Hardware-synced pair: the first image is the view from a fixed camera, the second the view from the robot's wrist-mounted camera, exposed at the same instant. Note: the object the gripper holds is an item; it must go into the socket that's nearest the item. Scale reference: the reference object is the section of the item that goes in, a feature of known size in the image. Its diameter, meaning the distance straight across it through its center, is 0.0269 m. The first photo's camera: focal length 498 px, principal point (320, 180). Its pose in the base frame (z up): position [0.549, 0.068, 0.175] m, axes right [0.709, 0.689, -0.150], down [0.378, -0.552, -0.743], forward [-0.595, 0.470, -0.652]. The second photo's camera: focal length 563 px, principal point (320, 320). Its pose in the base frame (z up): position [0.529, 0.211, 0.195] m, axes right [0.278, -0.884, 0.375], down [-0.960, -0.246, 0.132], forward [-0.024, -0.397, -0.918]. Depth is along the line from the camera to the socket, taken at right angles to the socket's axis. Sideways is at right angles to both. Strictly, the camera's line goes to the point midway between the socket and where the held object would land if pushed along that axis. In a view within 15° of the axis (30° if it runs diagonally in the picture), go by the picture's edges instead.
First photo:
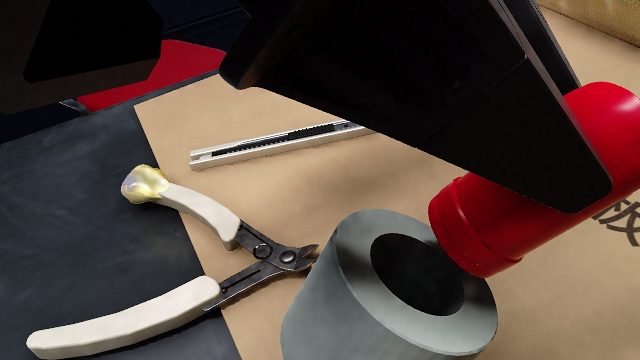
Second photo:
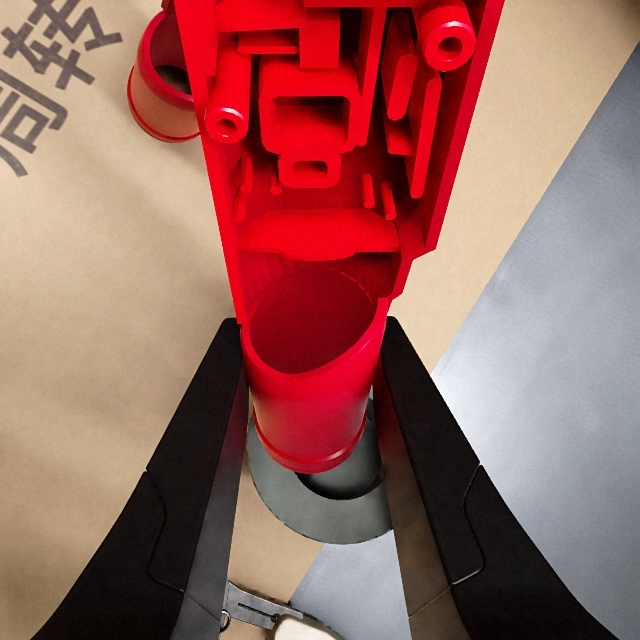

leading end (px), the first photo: (461, 236)
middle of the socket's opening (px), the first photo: (417, 271)
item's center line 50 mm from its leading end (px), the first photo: (632, 119)
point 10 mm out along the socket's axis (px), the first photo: (436, 247)
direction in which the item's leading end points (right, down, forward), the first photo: [-0.58, 0.57, 0.57]
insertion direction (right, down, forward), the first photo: [-0.40, 0.75, 0.53]
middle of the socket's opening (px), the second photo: (341, 443)
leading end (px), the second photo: (309, 422)
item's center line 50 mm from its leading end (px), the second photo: (311, 314)
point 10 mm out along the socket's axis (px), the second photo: (343, 439)
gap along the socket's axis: 12.4 mm
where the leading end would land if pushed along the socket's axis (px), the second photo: (310, 428)
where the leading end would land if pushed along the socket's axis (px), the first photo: (437, 266)
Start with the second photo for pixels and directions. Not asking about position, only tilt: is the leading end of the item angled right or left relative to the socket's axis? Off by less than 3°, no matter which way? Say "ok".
ok
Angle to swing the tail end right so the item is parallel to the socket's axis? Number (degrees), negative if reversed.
0
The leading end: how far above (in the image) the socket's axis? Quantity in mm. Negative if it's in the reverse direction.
+3.9
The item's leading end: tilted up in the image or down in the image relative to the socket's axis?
down
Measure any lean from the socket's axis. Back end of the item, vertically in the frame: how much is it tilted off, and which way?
15°, up
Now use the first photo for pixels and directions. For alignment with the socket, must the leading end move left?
yes
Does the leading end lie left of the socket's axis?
no
